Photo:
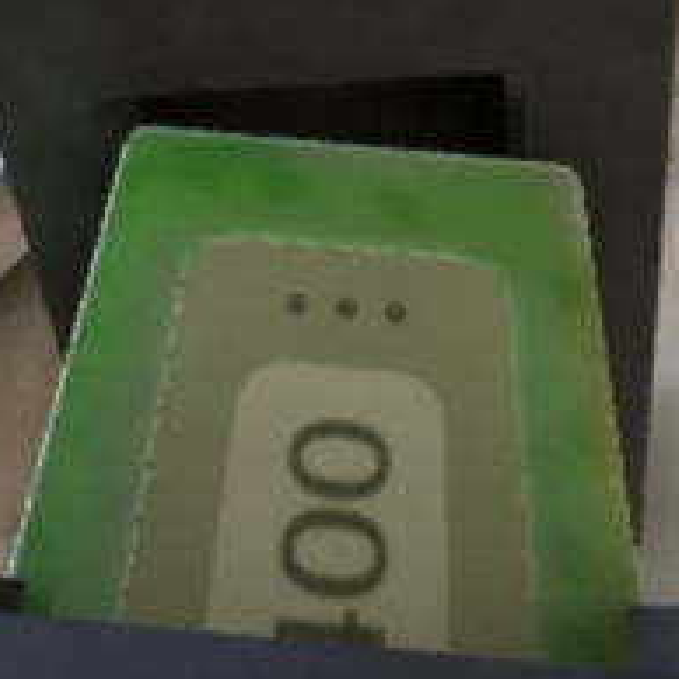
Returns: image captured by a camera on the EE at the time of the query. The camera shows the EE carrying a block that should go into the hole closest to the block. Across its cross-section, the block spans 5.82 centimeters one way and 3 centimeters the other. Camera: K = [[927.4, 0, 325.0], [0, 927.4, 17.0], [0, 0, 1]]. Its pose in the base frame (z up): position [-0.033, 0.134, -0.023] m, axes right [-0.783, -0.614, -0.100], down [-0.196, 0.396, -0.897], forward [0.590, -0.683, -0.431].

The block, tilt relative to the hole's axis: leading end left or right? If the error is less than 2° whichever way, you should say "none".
none
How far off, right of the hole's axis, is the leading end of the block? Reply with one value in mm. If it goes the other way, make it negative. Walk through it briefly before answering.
Leading end at (346, 203), hole at (314, 180)
Gap along the axis ≈ 5.0 mm
Pushed straight in, it lands at (347, 182)
Its miss has a component of 32.7 px right
Scale that way ≈ 6.92 px/mm
Offset = 32.7 / 6.92 = 4.7 mm
Answer: 4.7
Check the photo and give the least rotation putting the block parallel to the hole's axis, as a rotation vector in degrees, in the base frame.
[16, 11, 4]
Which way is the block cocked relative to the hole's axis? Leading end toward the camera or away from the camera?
toward
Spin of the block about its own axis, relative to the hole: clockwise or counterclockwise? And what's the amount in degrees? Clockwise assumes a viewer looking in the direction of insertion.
clockwise, 10°
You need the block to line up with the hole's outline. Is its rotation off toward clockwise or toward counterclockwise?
It's off toward clockwise.
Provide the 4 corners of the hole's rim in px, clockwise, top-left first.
(89, 99), (523, 70), (525, 256), (132, 276)
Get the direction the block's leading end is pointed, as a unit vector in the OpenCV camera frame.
[0.07, -0.72, 0.69]
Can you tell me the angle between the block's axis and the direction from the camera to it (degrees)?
57°
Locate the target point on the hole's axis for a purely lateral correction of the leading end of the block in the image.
(312, 201)
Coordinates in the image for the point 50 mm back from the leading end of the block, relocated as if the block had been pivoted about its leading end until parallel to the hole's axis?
(333, 542)
